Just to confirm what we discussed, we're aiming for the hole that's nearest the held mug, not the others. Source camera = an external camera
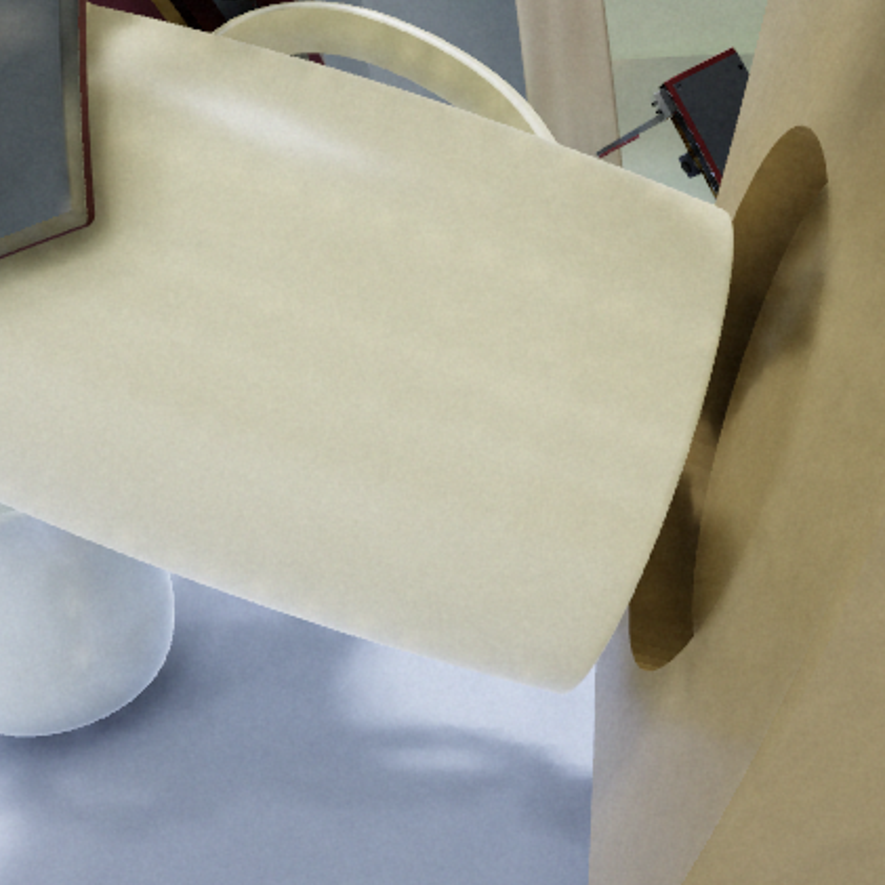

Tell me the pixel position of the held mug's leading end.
(643, 452)

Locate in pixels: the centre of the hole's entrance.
(714, 395)

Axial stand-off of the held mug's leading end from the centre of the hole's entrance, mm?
5.9 mm

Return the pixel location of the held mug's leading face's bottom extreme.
(559, 679)

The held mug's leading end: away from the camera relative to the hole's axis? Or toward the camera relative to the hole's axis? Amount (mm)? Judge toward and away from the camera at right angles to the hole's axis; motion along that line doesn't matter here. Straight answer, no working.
7.0 mm away

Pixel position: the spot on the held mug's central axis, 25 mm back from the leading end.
(468, 393)

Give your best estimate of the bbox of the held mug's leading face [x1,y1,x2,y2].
[560, 210, 735, 694]

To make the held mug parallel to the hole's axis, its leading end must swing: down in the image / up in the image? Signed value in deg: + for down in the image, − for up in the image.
-2

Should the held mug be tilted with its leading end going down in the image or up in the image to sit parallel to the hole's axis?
up

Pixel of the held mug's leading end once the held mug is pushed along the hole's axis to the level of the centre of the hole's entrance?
(684, 464)

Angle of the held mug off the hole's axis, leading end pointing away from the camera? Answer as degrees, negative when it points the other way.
-1

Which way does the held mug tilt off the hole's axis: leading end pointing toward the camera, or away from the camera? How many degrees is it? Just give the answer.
1° toward

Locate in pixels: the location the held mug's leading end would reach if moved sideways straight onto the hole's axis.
(671, 382)

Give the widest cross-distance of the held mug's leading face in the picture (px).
511

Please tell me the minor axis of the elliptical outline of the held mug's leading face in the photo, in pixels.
67

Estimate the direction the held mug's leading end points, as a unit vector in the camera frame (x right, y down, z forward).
[0.94, 0.32, -0.10]
